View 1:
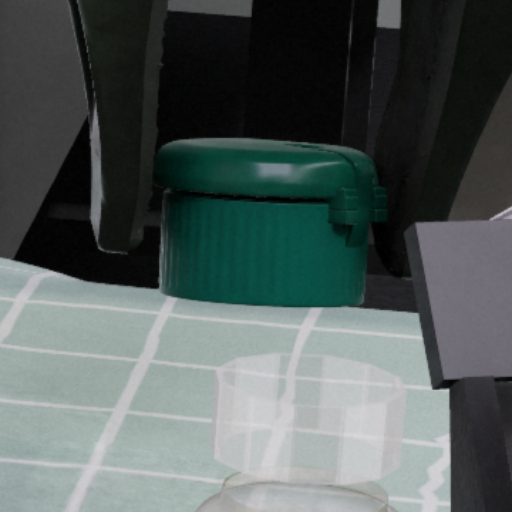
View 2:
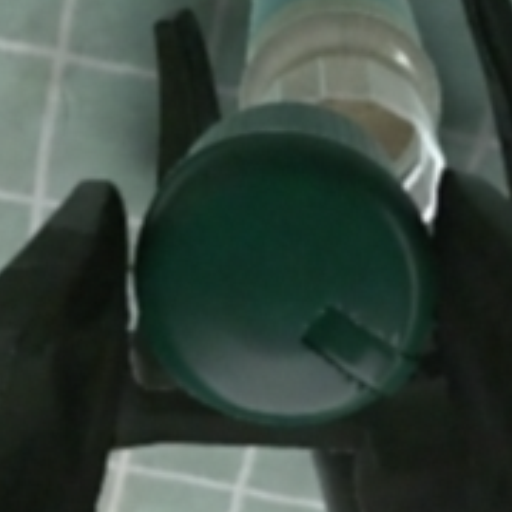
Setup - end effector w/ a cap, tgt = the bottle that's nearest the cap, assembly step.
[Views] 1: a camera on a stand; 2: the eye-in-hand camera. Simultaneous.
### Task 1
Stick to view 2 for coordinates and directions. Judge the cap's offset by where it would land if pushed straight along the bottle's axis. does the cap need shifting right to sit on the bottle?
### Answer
yes
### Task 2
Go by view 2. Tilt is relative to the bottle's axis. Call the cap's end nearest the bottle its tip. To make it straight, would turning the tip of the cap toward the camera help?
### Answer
Yes
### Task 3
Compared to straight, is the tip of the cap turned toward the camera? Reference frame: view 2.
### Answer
No
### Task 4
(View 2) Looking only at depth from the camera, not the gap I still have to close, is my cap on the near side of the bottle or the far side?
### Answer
It's on the near side.
